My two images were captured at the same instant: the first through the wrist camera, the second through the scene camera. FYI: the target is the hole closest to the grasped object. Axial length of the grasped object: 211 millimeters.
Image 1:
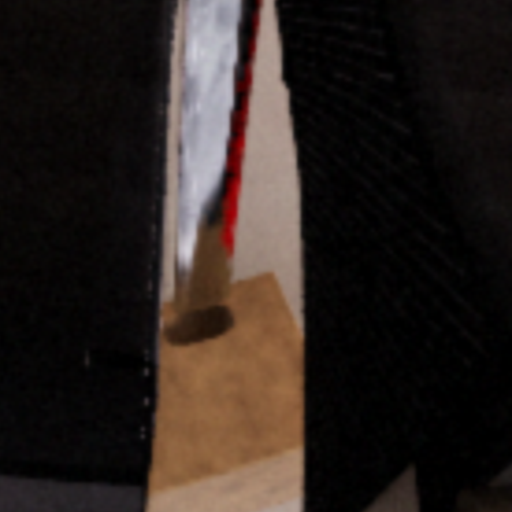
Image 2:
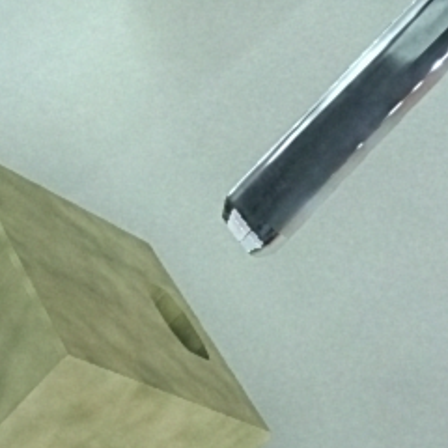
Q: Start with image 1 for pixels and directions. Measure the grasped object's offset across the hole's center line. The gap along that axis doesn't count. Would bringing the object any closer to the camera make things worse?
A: Yes
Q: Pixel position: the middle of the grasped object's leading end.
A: (199, 303)
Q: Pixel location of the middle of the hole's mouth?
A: (198, 324)
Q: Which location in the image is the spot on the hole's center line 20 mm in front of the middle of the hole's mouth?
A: (201, 279)
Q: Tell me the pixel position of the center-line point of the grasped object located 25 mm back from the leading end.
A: (204, 237)
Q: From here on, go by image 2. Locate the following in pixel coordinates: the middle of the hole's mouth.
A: (176, 319)
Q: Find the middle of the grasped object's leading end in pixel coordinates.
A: (238, 236)
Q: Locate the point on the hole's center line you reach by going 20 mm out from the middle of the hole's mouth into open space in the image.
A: (282, 209)
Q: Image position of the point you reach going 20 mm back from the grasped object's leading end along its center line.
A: (350, 120)
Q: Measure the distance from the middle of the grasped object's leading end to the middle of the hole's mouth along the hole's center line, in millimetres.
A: 13.8
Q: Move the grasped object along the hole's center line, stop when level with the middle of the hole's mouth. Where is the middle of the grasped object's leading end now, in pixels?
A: (165, 311)
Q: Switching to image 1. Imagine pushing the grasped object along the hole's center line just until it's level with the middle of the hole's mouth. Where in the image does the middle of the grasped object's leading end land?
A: (197, 333)
